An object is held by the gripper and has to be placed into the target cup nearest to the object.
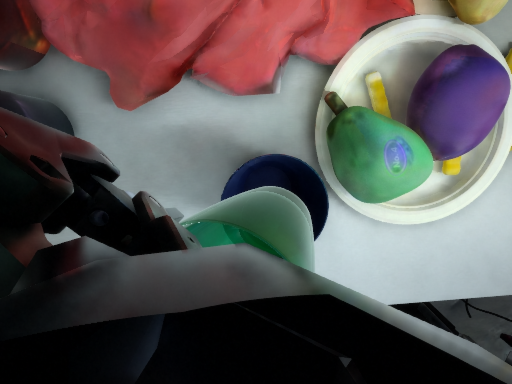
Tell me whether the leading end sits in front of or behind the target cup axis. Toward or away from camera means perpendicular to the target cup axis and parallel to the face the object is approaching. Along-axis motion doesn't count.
Behind

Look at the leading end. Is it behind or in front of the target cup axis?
Behind

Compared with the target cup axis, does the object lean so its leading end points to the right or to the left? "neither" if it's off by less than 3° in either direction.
Right

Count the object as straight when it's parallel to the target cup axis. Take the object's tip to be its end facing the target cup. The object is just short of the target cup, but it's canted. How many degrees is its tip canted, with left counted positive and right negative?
-22°

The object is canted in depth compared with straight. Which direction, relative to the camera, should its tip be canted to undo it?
Away from the camera

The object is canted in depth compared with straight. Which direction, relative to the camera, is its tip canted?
Toward the camera
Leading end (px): [273, 221]
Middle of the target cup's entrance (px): [274, 208]
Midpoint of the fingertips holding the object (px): [226, 285]
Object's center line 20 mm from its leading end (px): [265, 235]

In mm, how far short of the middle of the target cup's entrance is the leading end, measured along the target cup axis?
Hard to tell from this far: roughly 0 to 23 mm. A closer look would help.
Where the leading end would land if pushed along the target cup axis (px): [271, 214]
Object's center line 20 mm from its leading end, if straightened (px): [276, 230]
